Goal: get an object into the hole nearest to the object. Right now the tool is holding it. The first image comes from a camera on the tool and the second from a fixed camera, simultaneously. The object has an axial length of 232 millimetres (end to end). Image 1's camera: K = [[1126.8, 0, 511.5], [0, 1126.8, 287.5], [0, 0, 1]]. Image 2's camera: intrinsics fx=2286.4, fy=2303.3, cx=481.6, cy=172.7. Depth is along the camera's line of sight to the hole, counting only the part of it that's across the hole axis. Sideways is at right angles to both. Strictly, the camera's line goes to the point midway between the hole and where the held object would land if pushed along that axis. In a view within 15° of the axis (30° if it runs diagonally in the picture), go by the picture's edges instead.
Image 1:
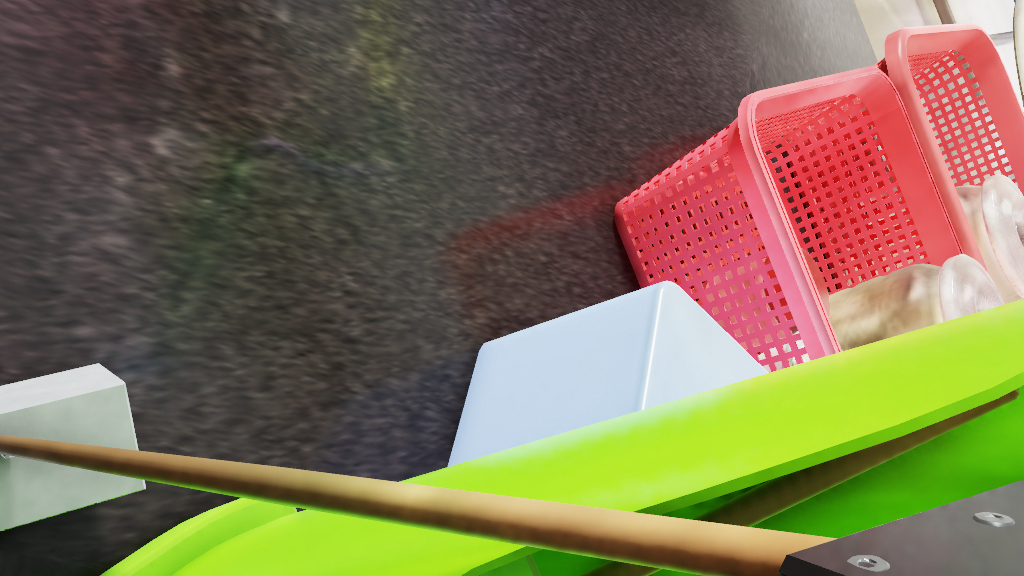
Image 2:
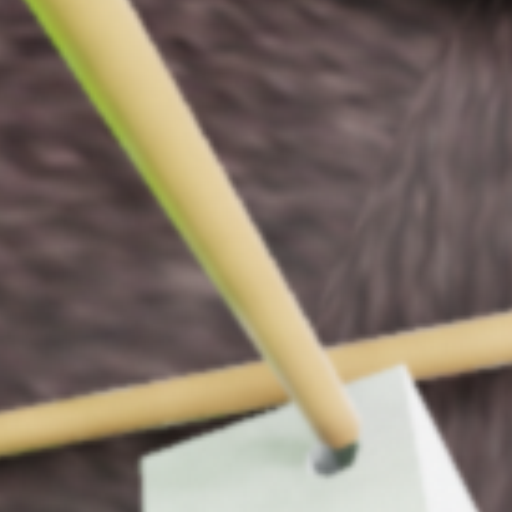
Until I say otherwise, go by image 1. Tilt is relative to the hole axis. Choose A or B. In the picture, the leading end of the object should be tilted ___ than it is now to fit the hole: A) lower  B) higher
B

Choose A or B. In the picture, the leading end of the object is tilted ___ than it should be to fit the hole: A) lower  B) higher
A

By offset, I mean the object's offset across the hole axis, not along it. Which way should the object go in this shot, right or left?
It should go right.

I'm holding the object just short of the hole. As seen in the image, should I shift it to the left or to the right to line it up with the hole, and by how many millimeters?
To the right, 1.5 mm

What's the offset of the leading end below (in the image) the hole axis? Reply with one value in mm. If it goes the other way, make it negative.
-1.3

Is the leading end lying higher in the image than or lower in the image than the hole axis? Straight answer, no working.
higher

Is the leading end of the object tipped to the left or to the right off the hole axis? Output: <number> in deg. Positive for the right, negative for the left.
-18.6
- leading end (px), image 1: [3, 444]
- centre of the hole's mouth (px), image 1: [9, 446]
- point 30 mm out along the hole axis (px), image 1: [30, 477]
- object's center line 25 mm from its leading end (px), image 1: [57, 452]
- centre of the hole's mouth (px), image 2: [332, 454]
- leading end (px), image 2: [339, 427]
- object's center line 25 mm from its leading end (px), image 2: [263, 304]
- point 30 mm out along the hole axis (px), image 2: [209, 225]
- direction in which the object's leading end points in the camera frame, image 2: [0.21, 0.51, 0.83]
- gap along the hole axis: 1.7 mm
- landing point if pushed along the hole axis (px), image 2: [345, 439]
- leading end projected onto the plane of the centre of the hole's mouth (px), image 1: [2, 442]
